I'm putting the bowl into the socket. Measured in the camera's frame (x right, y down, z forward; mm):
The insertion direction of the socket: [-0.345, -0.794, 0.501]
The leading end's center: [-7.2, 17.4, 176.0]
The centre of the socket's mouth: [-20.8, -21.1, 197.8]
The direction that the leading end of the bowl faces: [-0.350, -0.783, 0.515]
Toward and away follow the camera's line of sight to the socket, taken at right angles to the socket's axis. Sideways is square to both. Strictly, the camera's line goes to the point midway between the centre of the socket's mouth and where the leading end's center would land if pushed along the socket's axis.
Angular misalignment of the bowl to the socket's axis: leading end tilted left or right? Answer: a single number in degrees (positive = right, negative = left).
-0.4

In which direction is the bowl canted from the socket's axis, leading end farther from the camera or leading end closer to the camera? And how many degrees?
0.9° farther

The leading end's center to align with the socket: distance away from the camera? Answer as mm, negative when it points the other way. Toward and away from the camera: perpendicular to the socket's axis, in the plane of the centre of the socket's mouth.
-1.7

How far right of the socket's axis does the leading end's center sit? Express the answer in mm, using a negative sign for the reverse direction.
-2.8
